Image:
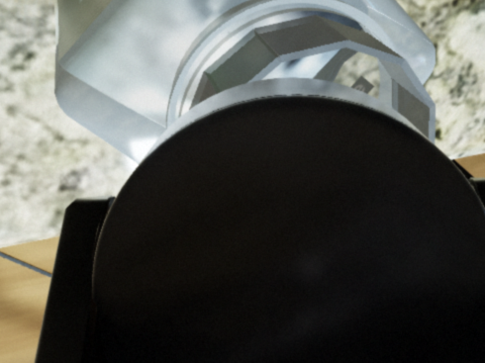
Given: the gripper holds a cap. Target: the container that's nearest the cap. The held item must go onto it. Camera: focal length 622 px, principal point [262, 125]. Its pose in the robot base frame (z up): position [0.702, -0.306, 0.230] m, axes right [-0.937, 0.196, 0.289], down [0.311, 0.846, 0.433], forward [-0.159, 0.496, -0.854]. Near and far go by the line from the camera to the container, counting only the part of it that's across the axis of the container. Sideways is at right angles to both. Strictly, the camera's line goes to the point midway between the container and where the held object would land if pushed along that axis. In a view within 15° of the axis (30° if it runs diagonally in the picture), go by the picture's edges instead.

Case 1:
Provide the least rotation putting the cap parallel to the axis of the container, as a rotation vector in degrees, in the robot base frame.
[-20, -13, 0]
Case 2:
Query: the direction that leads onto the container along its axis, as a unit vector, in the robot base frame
[0.00, 0.00, -1.00]
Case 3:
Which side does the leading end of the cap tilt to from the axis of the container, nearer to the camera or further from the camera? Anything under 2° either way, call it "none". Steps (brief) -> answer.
Leading end at [291, 247]
10 mm back along its center line: [293, 273]
If it were straight, that would be at [313, 287]
The difference has a component of 19.0 px nearer to the camera
At about 4.93 px/mm, that's 19.0 / 4.93 = 3.9 mm
Its tail end leans asin(3.9 / 10) = 23° that way, so its leading end points further from the camera
So: Further
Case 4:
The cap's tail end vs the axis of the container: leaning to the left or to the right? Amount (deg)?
Left, 7°
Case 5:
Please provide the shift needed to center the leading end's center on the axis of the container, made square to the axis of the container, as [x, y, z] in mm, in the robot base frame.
[-13.6, 0.3, 0.0]
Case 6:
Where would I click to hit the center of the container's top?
[323, 162]
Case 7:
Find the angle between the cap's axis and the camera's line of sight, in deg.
22°
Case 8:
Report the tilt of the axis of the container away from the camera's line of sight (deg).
37°
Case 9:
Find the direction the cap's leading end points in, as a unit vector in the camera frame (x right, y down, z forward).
[0.01, -0.19, 0.98]
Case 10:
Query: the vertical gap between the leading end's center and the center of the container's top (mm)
19.9 mm
